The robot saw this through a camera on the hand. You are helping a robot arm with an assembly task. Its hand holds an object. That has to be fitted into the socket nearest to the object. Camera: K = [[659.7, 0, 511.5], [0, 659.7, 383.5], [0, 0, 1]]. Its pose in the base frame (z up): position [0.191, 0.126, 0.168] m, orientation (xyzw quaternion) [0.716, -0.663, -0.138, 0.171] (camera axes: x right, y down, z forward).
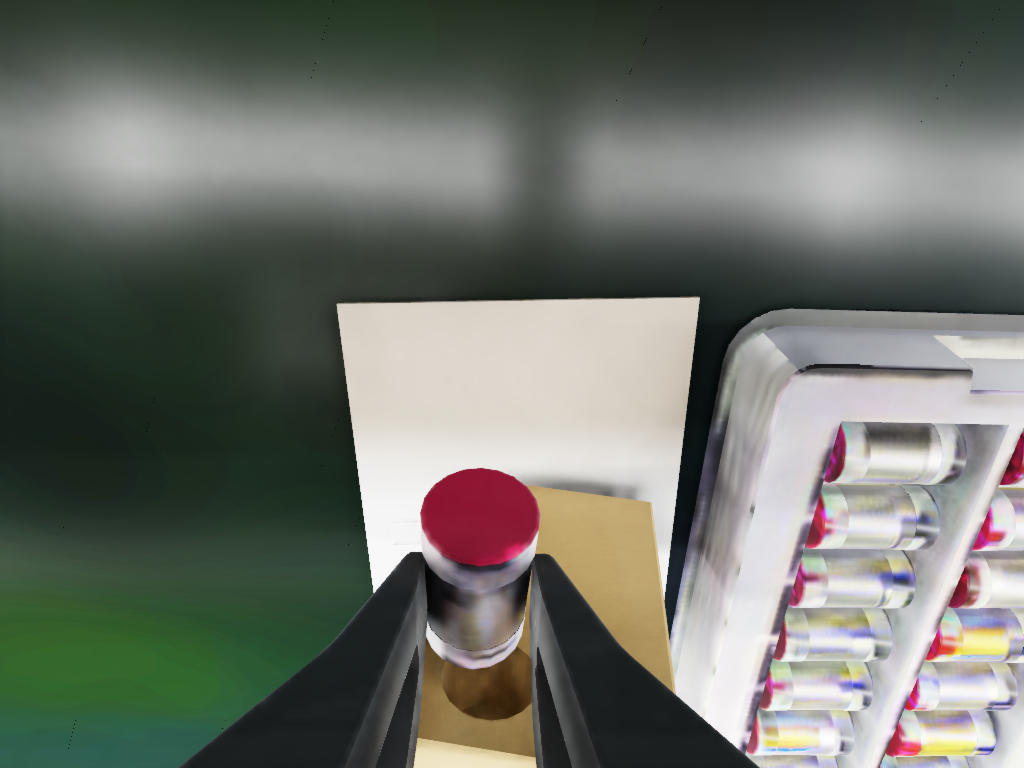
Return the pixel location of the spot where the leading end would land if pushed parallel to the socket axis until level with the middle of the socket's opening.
(469, 675)
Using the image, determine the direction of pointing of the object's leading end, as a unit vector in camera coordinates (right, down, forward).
[-0.07, 0.75, 0.66]
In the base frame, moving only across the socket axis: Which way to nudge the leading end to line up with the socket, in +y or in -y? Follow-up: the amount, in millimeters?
4.1 mm -y
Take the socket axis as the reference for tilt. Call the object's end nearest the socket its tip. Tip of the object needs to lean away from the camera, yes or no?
No
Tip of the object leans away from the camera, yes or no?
Yes
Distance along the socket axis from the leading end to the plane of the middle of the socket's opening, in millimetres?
14.3 mm
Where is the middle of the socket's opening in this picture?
(490, 676)
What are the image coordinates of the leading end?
(473, 621)
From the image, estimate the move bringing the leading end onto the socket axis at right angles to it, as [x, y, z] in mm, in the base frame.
[0.0, -4.1, 0.3]
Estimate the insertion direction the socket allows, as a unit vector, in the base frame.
[-1.00, 0.00, 0.00]
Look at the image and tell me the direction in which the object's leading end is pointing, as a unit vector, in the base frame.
[-0.96, -0.02, -0.28]
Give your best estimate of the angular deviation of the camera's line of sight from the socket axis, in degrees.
41
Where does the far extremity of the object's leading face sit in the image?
(478, 577)
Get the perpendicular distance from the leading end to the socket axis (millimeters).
4.1
